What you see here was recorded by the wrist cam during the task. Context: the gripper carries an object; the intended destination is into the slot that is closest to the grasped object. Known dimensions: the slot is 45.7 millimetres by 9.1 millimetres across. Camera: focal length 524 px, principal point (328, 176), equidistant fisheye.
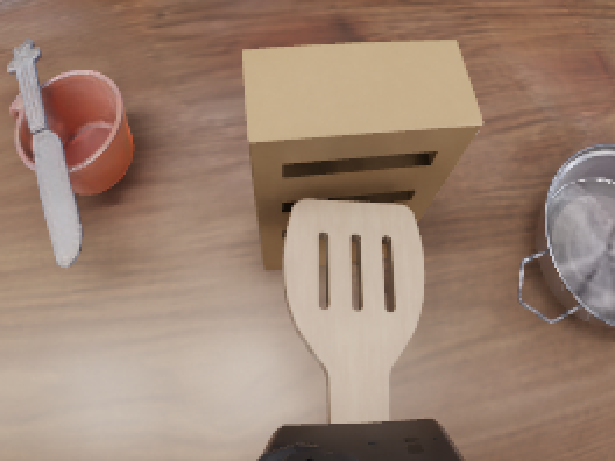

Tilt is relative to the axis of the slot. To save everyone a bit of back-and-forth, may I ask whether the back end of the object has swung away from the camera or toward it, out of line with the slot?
Toward
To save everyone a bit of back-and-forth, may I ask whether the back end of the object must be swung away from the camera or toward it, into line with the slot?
Away
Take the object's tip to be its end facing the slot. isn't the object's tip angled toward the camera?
no
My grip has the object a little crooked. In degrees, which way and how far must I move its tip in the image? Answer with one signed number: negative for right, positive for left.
7°
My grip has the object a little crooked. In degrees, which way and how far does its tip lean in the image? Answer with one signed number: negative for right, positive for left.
-7°
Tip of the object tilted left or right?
Right
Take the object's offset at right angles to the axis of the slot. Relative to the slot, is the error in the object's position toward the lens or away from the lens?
Toward the lens
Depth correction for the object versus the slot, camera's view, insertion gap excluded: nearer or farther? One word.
farther
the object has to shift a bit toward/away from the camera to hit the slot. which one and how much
away, 6.9 mm
